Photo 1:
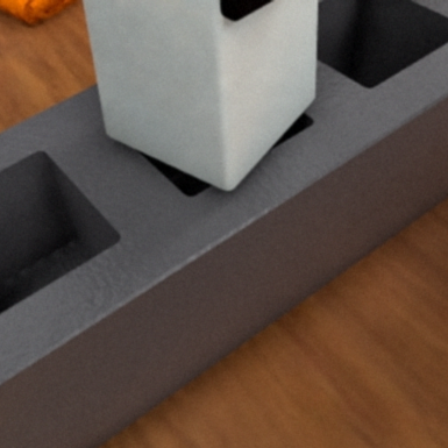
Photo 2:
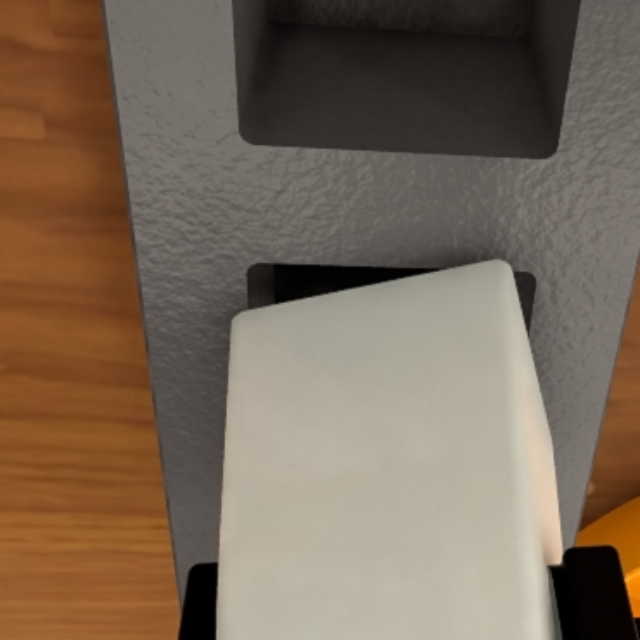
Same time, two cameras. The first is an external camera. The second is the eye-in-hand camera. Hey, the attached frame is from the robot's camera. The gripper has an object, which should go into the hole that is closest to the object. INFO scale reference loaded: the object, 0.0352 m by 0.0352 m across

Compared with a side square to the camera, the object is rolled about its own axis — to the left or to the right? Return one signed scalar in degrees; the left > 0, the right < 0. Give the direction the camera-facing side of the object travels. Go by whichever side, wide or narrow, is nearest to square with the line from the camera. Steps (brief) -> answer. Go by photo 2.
Across its leading end, its midline runs from (274, 407) to (532, 355)
Square to the camera, that would run from (267, 386) to (534, 376)
So it's rolled about 13° to the left
Answer: +13

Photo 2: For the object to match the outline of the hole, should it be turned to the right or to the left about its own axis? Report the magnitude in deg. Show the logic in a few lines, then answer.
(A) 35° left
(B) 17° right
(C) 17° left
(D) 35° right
Across its leading end, its midline runs from (274, 407) to (532, 355)
Matched to the hole, that would run from (267, 380) to (533, 383)
So it's rolled about 17° to the left
Answer: B
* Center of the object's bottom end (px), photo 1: (210, 117)
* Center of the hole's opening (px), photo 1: (205, 119)
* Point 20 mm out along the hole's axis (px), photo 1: (199, 40)
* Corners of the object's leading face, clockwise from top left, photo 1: (103, 136), (194, 55), (317, 98), (230, 195)
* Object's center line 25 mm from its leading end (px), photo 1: (202, 14)
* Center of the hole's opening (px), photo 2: (389, 374)
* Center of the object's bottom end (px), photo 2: (402, 381)
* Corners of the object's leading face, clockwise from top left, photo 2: (228, 310), (508, 252), (552, 443), (313, 491)
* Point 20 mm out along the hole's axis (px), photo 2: (389, 488)
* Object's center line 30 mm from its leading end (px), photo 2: (408, 568)
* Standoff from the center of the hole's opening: 1.4 mm
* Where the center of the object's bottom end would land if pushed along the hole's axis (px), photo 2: (402, 374)
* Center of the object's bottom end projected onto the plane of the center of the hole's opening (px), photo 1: (210, 122)

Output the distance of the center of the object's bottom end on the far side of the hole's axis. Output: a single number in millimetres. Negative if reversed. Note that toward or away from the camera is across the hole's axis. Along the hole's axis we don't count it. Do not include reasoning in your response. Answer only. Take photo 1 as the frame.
-1.4

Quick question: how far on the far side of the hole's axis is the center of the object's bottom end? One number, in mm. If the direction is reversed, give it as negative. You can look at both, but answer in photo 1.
-1.4

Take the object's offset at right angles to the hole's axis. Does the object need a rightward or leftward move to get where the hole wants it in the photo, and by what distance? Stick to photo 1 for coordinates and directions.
Leftward, 1.1 mm

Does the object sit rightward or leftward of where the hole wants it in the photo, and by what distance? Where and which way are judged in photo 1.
Rightward, 1.1 mm
